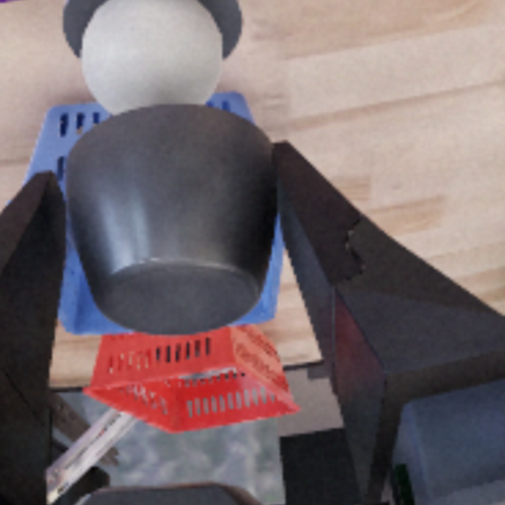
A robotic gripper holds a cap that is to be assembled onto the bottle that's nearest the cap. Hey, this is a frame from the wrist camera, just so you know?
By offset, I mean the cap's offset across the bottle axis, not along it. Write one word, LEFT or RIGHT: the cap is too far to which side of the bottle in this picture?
RIGHT
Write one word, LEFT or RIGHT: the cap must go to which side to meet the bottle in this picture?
LEFT
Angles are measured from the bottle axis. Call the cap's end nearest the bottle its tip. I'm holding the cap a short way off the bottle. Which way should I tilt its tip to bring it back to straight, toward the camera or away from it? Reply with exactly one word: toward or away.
toward
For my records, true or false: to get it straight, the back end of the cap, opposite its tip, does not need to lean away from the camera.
False
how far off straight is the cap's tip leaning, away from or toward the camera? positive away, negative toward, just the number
+5.2°
